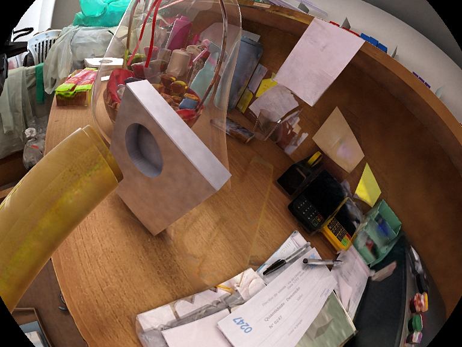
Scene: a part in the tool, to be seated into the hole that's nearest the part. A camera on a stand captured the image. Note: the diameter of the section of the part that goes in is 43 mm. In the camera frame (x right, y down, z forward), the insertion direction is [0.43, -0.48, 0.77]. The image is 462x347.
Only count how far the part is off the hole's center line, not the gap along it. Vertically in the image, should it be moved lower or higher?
Lower

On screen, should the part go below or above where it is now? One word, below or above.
below

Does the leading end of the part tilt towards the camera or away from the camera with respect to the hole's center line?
towards

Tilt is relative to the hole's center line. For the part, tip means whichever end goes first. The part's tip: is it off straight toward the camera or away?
Toward, by 12°.

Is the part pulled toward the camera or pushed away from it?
pulled

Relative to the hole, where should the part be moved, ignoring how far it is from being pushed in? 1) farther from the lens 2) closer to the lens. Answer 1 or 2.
1

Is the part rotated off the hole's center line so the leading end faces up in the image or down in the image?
up

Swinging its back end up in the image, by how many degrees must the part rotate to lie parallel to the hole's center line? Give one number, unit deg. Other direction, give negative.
+9

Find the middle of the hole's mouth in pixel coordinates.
(142, 151)

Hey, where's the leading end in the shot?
(104, 153)

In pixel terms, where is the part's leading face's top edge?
(87, 125)

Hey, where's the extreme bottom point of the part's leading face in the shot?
(122, 179)

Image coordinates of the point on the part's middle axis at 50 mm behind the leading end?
(45, 207)

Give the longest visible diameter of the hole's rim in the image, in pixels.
59 px

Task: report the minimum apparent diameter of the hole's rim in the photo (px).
31 px

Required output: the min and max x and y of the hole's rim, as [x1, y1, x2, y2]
[125, 123, 162, 177]

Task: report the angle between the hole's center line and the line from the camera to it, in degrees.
59°

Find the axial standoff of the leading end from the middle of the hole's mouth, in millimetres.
35 mm

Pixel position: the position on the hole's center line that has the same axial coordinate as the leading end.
(105, 173)

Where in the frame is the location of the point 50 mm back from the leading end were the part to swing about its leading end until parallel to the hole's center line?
(35, 196)

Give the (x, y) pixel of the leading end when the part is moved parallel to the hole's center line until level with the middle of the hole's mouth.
(145, 132)

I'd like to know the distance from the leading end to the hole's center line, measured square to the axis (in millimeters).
19 mm
